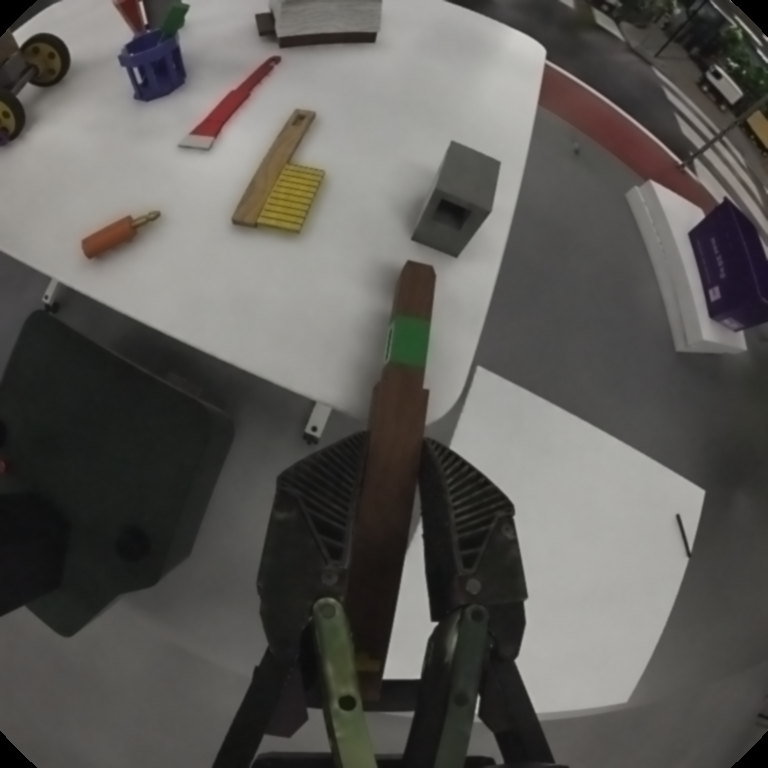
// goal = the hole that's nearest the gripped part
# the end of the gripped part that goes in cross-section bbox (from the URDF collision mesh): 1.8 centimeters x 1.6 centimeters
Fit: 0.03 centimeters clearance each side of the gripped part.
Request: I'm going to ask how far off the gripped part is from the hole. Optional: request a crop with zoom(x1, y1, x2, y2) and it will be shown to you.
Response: zoom(300, 180, 530, 410)
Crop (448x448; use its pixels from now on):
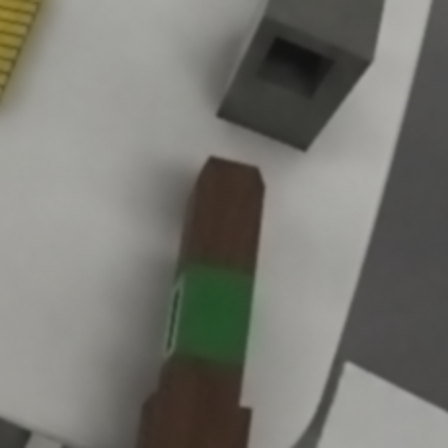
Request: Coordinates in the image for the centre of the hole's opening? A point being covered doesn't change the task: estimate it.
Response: [294, 68]
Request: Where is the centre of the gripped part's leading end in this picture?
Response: [227, 174]
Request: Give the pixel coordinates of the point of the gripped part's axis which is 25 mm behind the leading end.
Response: [215, 263]
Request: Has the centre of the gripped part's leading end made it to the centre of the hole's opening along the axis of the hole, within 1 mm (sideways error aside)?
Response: no
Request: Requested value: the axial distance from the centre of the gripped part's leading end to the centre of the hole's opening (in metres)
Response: 0.0344
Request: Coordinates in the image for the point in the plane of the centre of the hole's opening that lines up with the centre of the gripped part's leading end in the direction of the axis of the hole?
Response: [258, 76]
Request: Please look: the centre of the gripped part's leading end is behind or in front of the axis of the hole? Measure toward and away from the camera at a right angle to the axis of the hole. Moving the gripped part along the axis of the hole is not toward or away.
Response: behind
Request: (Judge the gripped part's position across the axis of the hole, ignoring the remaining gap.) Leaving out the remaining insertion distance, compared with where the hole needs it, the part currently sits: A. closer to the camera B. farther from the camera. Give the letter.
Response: B
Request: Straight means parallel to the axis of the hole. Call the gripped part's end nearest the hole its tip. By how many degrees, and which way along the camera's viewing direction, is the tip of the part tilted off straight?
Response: 2° toward the camera
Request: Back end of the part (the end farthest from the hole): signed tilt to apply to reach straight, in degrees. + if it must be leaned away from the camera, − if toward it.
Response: -2°
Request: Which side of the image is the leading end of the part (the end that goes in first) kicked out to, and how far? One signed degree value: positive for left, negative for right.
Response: 9°
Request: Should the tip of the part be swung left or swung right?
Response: It should be swung right.
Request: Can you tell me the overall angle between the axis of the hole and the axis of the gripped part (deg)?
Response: 9
